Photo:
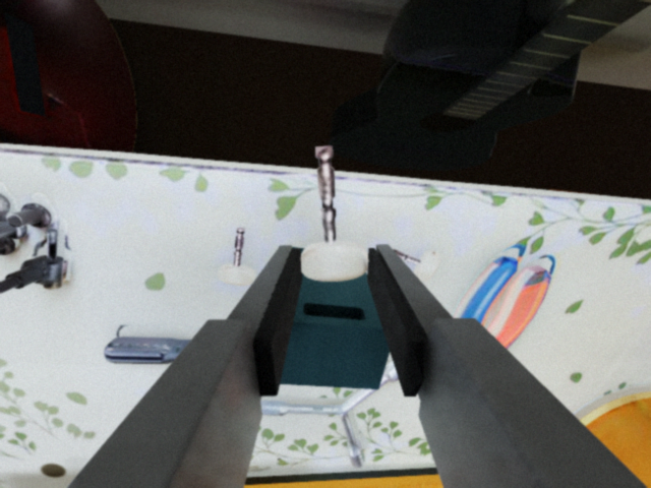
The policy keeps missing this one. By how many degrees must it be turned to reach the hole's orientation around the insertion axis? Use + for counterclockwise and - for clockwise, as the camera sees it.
4.7°
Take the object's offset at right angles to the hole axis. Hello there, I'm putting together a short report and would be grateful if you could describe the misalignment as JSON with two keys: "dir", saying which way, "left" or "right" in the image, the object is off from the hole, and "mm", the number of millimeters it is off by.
{"dir": "left", "mm": 1.8}
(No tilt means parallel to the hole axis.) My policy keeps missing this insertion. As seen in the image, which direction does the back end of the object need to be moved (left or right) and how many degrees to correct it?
Right, 12.4 degrees
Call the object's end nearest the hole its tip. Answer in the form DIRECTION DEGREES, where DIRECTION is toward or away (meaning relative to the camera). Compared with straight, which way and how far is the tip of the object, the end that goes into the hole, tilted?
away 2.8
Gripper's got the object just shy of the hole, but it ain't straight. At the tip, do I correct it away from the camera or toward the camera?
Toward
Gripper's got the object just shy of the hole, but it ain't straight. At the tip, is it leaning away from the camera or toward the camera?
Away
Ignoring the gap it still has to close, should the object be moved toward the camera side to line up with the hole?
No
